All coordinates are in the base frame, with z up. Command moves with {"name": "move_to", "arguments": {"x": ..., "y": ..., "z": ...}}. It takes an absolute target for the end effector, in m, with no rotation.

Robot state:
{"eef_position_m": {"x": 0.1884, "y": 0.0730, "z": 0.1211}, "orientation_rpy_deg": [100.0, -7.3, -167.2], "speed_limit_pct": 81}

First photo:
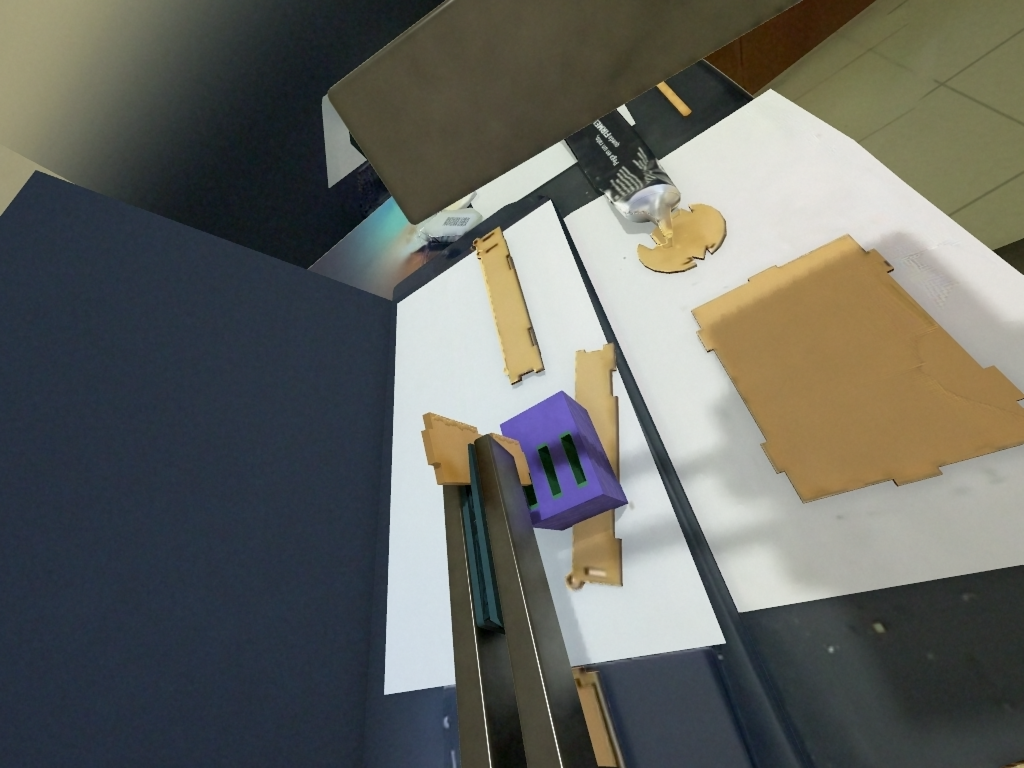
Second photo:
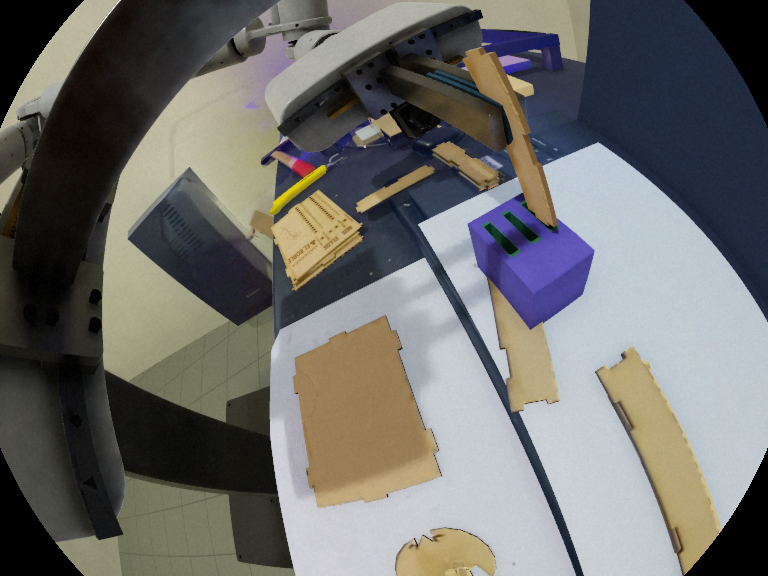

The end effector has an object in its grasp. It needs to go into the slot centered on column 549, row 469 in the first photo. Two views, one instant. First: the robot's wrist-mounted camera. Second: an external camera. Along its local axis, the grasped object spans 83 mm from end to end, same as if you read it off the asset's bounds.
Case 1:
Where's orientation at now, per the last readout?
[100.0, -7.3, -167.2]
